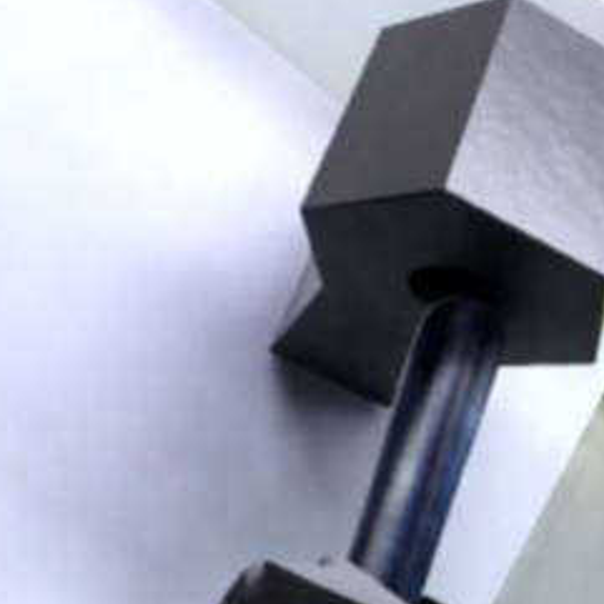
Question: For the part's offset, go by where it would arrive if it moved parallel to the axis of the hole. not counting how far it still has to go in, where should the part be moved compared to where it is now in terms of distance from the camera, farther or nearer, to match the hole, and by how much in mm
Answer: nearer, 4.1 mm
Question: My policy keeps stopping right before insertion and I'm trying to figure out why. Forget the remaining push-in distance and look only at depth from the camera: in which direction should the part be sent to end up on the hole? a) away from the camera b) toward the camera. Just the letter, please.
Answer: b
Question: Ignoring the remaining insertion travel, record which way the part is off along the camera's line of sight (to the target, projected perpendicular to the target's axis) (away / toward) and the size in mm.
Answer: Away, 4.1 mm
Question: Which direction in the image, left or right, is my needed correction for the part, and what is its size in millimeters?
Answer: Left, 4.1 mm
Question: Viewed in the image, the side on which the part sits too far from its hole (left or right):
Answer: Right
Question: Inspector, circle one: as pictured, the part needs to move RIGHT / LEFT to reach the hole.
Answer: Left
